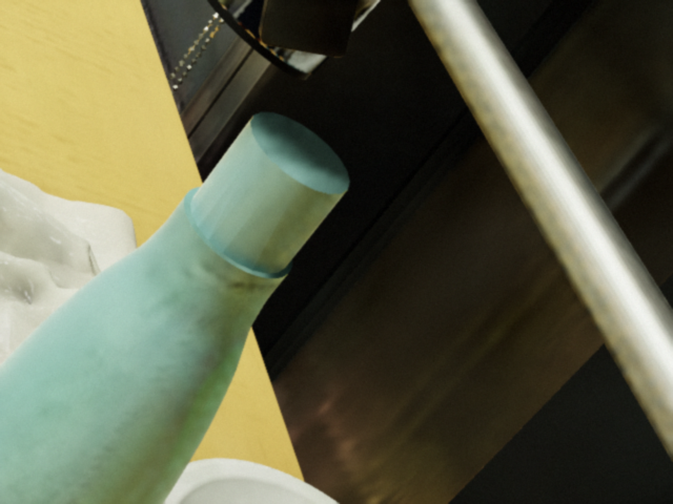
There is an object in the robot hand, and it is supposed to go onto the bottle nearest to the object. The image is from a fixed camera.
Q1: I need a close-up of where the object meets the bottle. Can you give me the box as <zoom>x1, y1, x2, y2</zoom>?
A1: <zoom>30, 0, 440, 410</zoom>
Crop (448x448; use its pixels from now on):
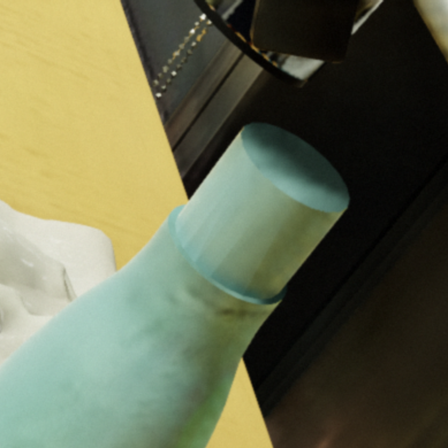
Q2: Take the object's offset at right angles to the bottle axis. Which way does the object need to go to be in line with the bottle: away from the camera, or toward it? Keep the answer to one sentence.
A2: It needs to go toward the camera.
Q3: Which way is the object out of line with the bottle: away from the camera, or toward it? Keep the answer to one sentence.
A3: It is out of line away from the camera.
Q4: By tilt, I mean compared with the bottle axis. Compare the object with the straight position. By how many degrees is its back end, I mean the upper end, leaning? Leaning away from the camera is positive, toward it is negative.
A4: +10°
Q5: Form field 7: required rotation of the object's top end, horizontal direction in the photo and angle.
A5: Left, 5°
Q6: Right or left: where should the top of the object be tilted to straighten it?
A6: left
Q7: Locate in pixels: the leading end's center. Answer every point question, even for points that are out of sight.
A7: (245, 36)
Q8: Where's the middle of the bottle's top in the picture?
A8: (296, 166)
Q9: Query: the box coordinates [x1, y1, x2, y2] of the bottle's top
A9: [241, 121, 350, 211]
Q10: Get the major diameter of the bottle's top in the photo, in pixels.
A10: 131
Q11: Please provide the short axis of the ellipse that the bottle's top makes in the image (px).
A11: 51
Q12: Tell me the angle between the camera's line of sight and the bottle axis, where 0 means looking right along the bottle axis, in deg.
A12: 67
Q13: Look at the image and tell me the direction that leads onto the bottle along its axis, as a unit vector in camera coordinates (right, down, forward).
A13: [-0.57, 0.70, 0.43]
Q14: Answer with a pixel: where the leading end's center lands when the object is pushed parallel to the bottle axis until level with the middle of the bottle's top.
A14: (205, 91)
